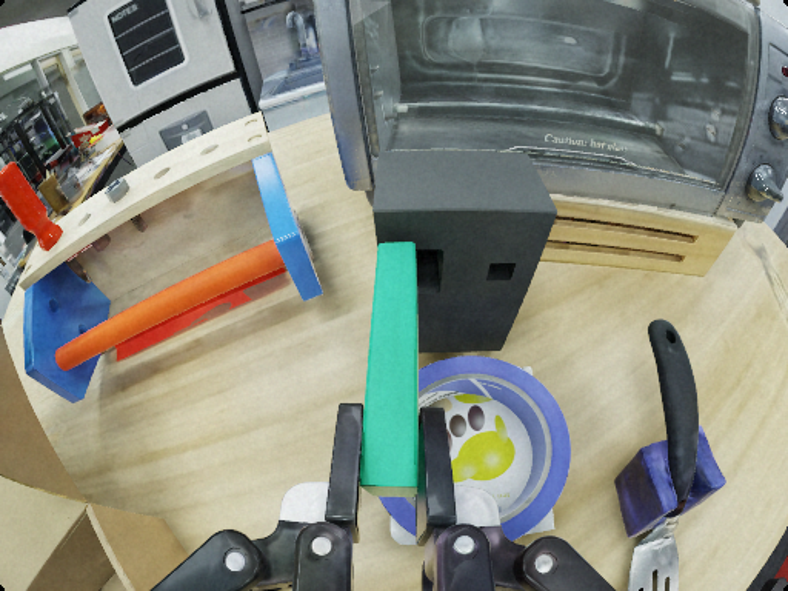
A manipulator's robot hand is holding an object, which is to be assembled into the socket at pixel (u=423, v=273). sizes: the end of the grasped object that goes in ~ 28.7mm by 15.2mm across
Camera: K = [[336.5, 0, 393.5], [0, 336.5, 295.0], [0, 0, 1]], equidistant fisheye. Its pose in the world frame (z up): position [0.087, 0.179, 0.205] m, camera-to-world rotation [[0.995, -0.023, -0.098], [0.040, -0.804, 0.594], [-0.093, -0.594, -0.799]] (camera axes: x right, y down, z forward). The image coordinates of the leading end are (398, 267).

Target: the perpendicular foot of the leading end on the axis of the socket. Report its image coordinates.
(423, 284)
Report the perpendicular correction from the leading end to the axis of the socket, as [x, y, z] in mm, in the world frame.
[10.4, 0.2, -12.4]
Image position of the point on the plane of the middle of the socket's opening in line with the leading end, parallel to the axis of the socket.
(398, 256)
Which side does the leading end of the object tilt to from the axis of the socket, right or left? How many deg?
1° right
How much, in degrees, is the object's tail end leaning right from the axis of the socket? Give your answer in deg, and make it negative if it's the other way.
-1
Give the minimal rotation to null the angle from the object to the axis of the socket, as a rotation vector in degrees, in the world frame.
[3, 0, 1]
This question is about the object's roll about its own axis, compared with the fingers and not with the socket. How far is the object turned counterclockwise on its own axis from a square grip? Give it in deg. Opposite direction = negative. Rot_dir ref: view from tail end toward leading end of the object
8
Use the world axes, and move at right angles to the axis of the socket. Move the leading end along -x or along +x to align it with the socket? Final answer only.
+x
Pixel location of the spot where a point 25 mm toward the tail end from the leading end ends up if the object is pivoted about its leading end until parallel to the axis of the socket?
(398, 316)
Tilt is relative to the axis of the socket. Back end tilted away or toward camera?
toward
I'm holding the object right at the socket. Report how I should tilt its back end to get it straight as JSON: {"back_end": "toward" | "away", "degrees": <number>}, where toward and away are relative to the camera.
{"back_end": "away", "degrees": 3}
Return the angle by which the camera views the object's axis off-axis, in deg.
45
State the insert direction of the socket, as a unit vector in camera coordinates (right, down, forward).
[0.02, -0.80, 0.60]
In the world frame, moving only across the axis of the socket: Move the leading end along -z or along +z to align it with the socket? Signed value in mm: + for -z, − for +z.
12
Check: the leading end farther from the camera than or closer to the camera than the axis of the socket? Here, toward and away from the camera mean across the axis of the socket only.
Closer
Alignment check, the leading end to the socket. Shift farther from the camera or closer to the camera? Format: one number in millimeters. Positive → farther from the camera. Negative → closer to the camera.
12
